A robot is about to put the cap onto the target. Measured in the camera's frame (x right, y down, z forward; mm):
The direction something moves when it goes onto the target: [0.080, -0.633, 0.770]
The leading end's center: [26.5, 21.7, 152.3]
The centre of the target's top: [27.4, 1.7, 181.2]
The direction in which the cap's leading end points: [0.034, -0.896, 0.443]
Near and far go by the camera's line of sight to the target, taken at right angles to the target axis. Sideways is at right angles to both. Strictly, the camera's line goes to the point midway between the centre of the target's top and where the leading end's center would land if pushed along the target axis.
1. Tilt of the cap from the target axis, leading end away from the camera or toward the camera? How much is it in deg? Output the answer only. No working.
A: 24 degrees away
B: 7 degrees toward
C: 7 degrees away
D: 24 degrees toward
D
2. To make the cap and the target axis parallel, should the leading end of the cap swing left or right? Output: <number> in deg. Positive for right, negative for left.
-1
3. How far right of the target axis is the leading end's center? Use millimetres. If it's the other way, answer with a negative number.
2.3
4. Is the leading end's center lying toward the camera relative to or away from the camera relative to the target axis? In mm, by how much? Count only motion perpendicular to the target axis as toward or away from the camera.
Toward, 2.6 mm
